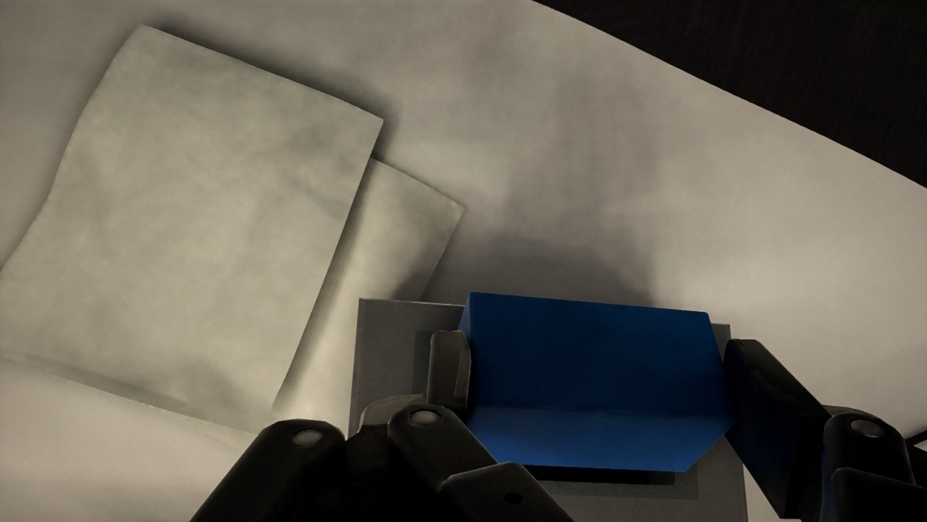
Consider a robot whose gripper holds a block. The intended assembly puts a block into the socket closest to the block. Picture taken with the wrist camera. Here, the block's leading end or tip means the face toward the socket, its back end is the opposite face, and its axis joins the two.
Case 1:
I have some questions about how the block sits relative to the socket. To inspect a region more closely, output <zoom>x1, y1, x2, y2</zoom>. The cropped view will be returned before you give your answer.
<zoom>260, 62, 720, 522</zoom>
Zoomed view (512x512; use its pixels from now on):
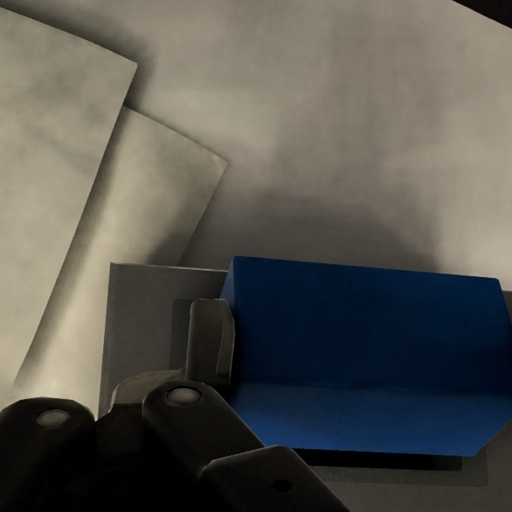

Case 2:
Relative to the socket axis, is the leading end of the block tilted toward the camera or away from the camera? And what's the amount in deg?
toward, 10°

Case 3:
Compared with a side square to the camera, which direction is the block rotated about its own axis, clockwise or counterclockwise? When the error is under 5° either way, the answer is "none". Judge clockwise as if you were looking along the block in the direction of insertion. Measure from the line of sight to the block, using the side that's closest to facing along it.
counterclockwise

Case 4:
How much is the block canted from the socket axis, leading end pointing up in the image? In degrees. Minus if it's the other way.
-18

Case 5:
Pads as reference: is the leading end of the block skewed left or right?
left

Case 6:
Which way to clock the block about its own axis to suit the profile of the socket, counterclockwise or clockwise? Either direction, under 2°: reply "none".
none

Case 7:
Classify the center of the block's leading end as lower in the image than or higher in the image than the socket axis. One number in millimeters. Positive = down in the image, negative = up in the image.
1

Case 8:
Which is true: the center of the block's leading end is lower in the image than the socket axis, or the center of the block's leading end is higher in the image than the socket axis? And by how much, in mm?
lower, 1 mm
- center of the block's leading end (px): (338, 391)
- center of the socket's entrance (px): (329, 392)
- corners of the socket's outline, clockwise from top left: (198, 313), (453, 330), (462, 471), (192, 461)
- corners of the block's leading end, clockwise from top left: (208, 327), (447, 344), (474, 458), (211, 445)
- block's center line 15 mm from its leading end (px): (359, 358)
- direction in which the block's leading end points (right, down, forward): [-0.19, 0.62, 0.76]
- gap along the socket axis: 7 mm
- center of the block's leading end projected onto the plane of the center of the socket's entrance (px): (330, 394)
